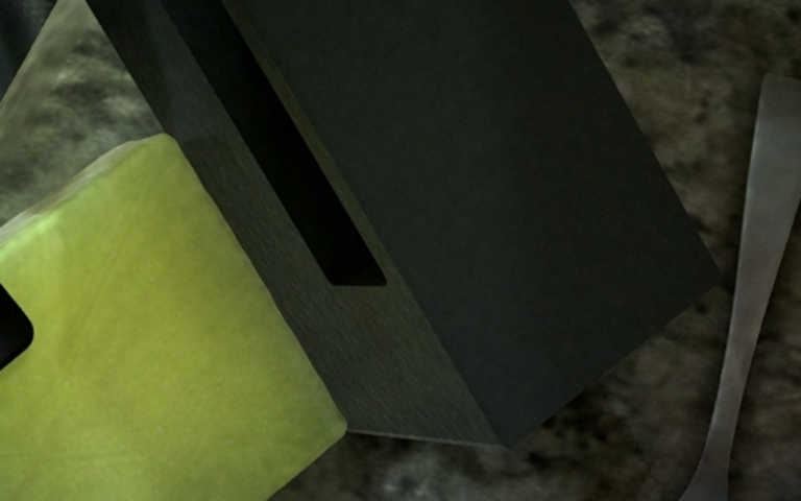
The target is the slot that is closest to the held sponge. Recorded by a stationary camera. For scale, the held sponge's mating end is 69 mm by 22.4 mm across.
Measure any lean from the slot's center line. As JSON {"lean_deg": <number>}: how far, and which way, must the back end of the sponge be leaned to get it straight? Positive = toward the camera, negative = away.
{"lean_deg": -6}

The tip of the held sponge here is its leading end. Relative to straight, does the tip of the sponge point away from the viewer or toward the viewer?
away

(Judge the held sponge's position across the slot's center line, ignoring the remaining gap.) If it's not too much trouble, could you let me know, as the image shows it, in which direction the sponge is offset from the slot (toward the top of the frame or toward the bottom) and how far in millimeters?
Toward the bottom of the frame, 21.5 mm

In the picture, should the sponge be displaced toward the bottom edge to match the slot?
No

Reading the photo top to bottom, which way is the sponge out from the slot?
Toward the bottom

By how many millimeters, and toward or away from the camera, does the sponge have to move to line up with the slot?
21.7 mm toward the camera.

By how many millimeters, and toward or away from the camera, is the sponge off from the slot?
21.7 mm away from the camera.
